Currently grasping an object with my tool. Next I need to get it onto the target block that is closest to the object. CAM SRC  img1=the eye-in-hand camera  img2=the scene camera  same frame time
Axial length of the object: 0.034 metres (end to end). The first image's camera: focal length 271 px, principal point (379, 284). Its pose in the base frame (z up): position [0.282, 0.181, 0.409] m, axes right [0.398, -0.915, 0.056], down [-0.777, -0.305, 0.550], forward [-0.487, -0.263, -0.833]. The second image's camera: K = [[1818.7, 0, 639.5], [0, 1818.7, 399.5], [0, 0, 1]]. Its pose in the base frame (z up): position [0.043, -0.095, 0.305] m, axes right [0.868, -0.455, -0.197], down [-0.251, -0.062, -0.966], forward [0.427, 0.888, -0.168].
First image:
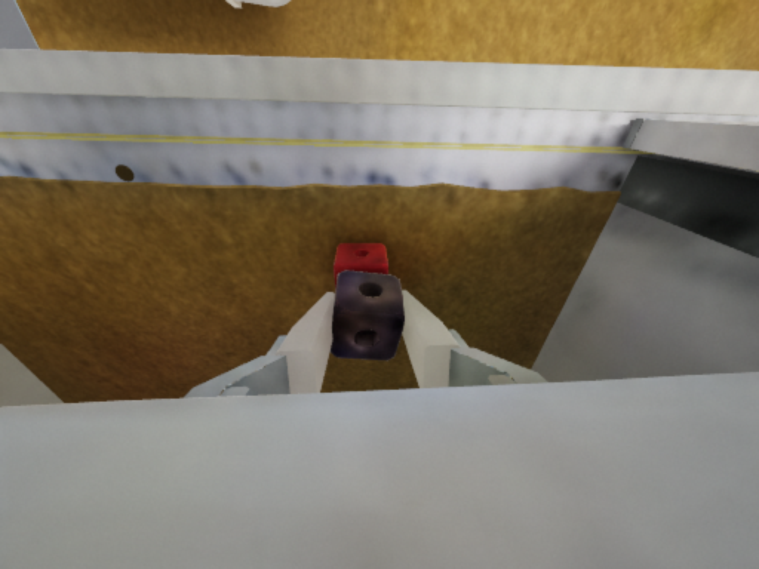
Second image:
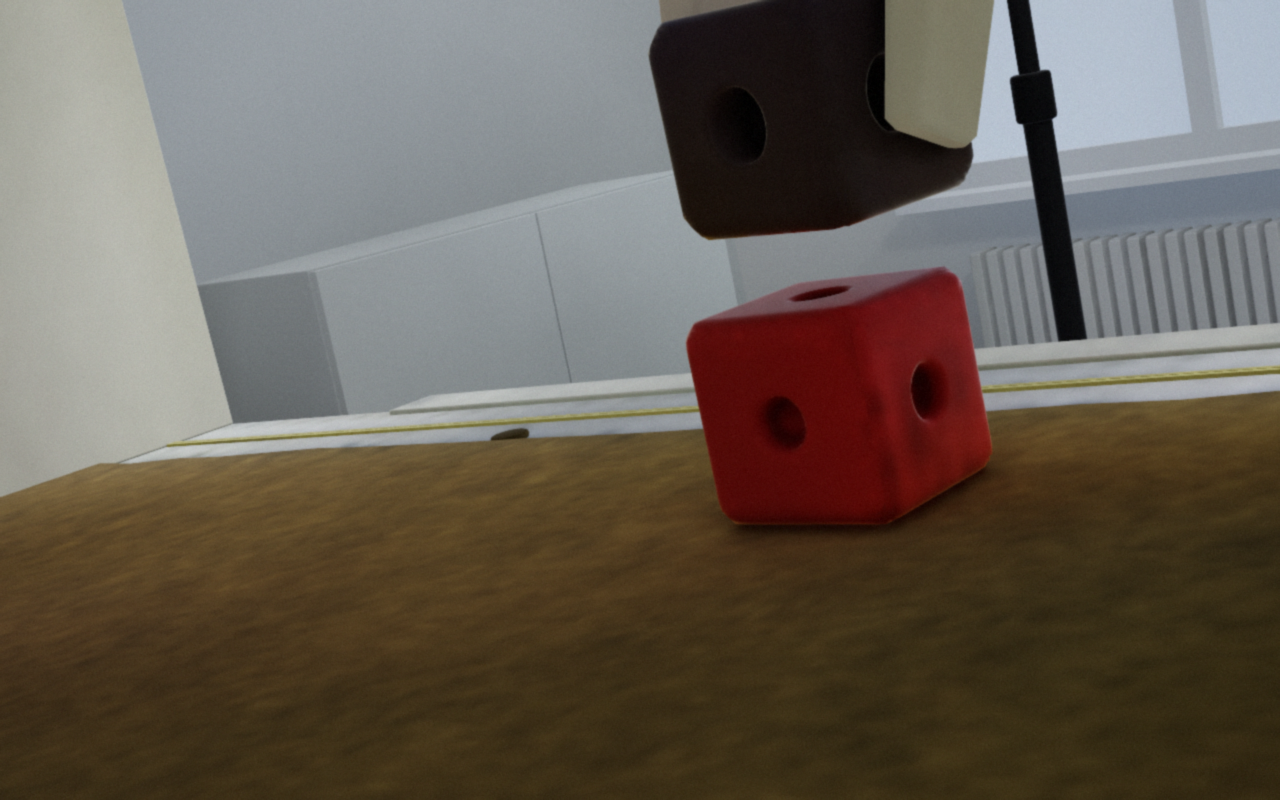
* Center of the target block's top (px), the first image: (361, 289)
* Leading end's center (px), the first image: (365, 295)
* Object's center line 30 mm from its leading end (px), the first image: (366, 332)
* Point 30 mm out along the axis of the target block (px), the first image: (361, 320)
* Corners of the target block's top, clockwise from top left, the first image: (334, 267), (387, 266), (386, 308), (337, 309)
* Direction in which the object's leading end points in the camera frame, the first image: [-0.06, -0.58, 0.81]
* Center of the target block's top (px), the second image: (821, 292)
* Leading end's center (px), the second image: (832, 213)
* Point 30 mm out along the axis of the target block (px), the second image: (786, 101)
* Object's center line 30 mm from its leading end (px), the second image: (794, 21)
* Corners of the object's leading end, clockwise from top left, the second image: (684, 244), (824, 197), (983, 180), (842, 231)
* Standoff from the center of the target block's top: 11.7 mm
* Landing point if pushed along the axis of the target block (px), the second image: (846, 285)
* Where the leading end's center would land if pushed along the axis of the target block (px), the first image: (365, 284)
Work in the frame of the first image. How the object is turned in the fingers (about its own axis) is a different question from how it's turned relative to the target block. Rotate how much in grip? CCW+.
+8.7°
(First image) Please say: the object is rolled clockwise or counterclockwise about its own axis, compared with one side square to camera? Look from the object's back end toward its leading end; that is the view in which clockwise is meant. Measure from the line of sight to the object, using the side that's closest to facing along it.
Clockwise
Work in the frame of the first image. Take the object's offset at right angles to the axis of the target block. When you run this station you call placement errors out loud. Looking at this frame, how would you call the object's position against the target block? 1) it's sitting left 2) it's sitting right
2
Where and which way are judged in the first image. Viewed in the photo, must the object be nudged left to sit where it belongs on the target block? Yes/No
Yes
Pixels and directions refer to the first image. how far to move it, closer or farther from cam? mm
farther, 3.7 mm
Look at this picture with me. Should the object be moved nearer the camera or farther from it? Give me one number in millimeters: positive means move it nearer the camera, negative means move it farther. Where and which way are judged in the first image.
-3.7 mm
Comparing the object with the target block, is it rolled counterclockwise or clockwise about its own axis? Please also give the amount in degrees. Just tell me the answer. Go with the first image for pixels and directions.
Clockwise, 8.1°
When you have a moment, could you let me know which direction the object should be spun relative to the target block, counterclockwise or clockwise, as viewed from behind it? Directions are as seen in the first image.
Counterclockwise
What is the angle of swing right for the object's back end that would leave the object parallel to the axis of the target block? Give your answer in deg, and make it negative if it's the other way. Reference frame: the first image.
-0.2
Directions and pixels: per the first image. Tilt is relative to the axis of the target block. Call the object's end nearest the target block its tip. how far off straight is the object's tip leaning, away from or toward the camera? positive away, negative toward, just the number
-2.2°
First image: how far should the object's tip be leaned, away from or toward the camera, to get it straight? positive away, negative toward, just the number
+2.2°
